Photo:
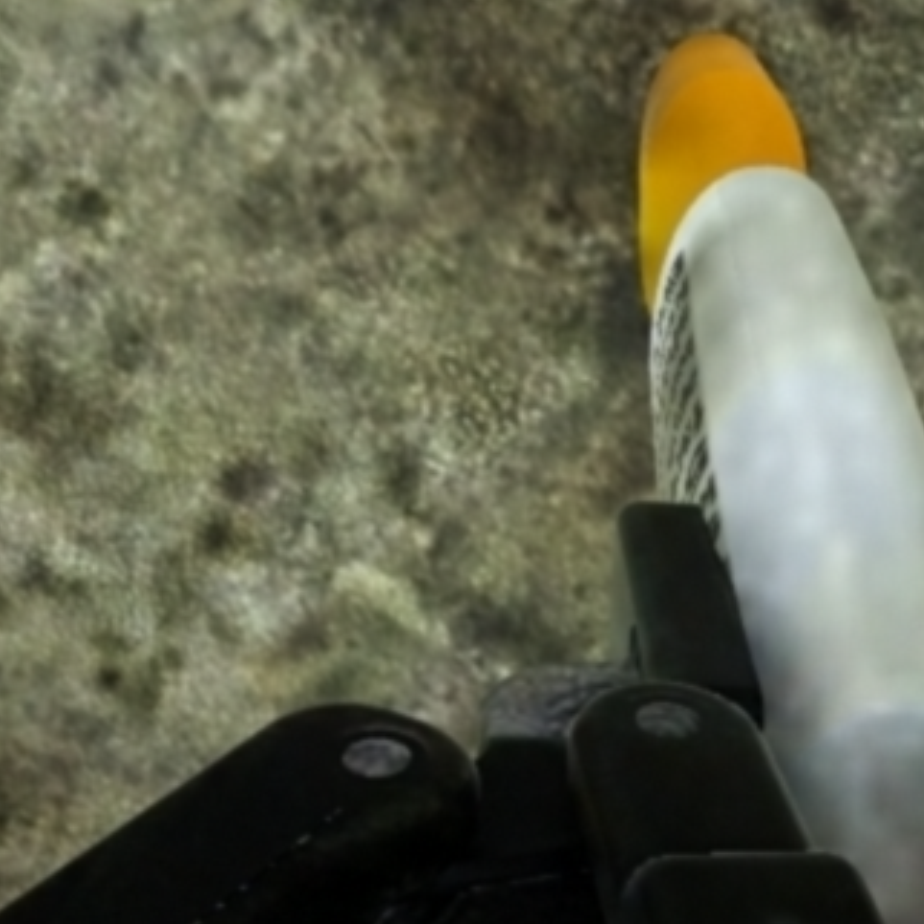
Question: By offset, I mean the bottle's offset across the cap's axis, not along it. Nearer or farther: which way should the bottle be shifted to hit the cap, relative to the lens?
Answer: Nearer
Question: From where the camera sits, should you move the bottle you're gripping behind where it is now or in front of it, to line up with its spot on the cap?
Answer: In front
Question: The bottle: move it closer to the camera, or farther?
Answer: Closer
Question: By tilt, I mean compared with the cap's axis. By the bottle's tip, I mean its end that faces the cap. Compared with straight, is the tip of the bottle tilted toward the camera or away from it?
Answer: The tip is tilted 13° toward the camera.
